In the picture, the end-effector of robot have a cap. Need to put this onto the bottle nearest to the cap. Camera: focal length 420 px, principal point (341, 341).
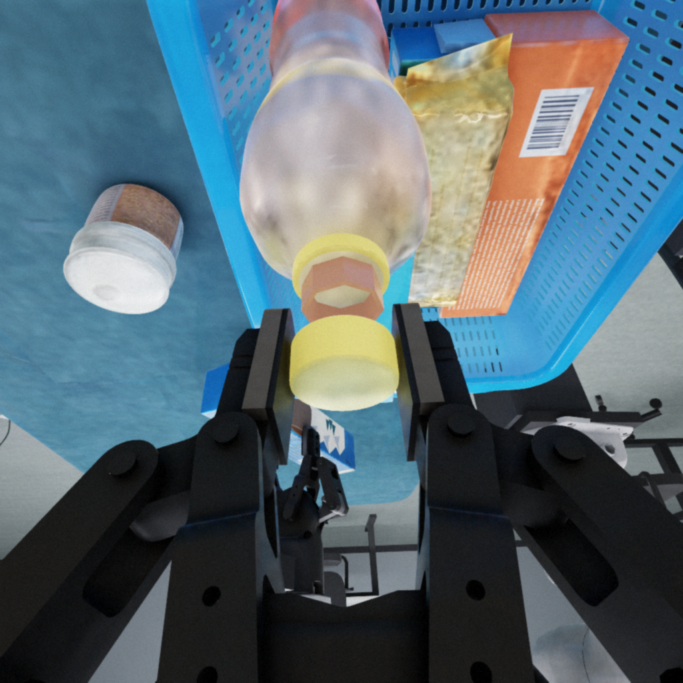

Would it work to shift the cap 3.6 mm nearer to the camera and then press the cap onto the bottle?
Yes. It's already straight, so go ahead.
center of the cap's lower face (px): (342, 345)
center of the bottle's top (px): (342, 310)
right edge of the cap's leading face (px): (394, 343)
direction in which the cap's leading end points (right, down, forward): [-0.04, -0.81, 0.59]
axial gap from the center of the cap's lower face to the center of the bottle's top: 10.0 mm
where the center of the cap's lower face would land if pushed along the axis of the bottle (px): (341, 318)
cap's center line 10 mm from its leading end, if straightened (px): (344, 375)
